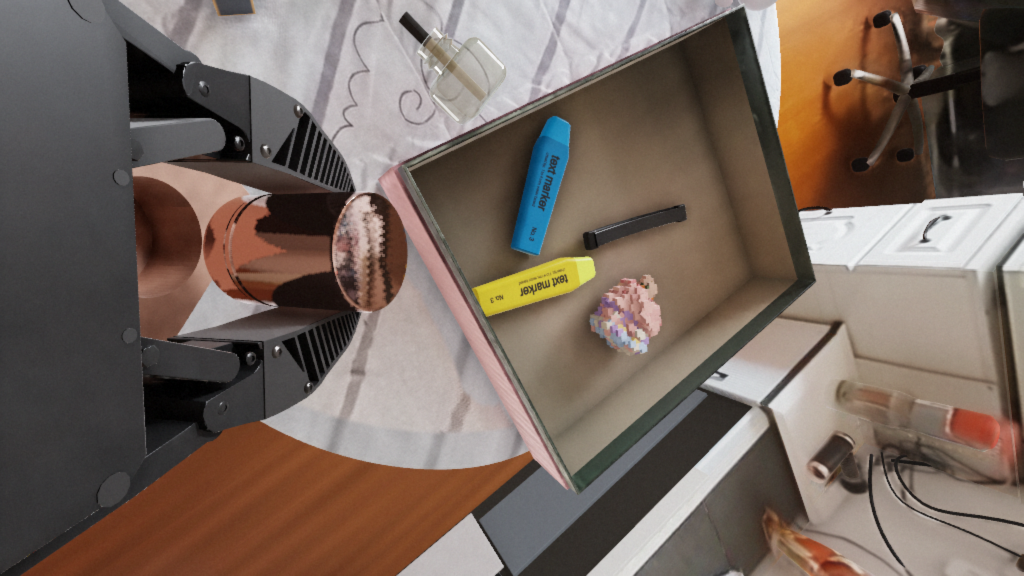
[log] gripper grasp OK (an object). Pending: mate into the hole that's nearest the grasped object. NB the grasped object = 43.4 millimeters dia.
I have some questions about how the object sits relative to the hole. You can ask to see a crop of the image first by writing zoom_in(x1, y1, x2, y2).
zoom_in(70, 20, 570, 520)
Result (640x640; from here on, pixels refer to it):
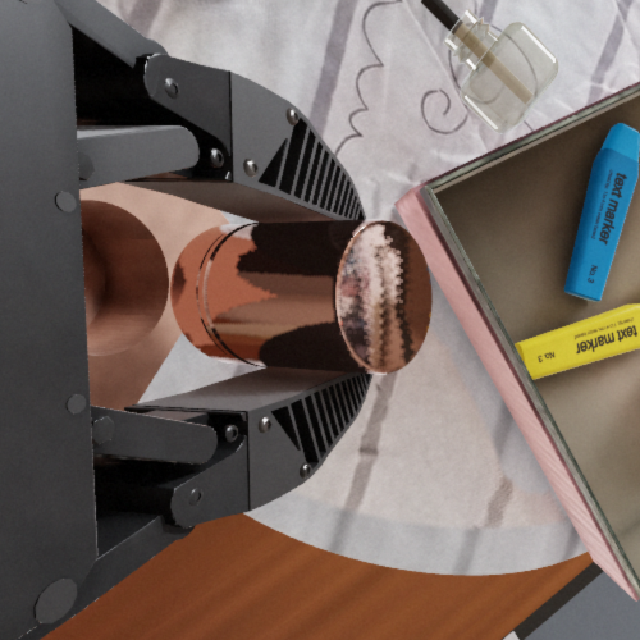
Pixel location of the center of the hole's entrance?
(103, 279)
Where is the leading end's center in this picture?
(237, 294)
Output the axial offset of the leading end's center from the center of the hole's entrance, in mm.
32.0 mm
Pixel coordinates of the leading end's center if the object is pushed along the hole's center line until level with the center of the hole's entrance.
(146, 291)
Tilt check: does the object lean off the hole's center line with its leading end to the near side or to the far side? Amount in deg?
far side, 11.1°
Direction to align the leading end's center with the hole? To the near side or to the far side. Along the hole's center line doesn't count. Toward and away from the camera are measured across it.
near side
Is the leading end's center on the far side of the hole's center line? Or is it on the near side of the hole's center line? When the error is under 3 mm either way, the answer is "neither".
far side
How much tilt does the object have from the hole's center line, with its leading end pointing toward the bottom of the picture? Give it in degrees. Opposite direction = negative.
+1.1
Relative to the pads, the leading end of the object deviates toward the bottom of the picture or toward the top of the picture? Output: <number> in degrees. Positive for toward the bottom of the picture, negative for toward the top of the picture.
-0.7
